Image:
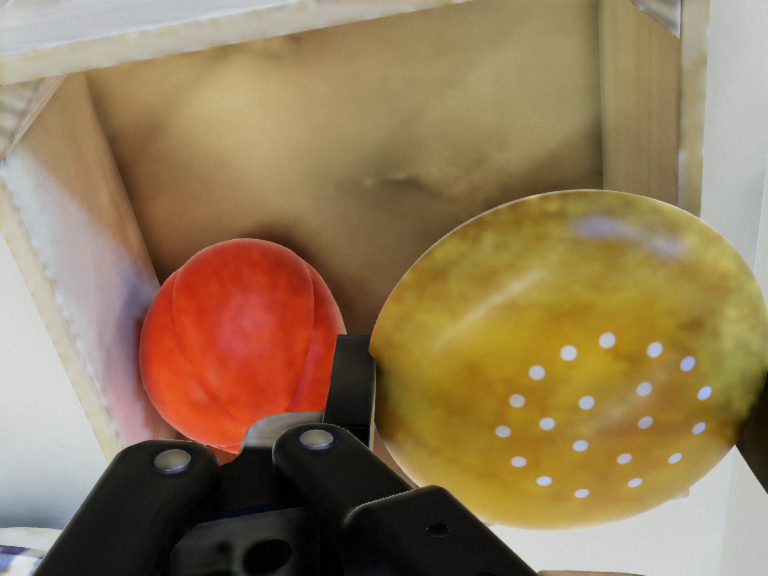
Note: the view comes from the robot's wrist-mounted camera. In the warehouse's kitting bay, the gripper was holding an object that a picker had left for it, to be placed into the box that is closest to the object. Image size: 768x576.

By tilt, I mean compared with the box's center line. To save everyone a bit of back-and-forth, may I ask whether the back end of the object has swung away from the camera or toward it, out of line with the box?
Toward
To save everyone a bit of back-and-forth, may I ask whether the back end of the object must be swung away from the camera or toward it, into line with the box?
Away
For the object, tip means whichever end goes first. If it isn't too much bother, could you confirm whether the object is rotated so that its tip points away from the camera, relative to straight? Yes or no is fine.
Yes
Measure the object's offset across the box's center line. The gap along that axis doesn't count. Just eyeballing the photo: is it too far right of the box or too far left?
It's too far right.
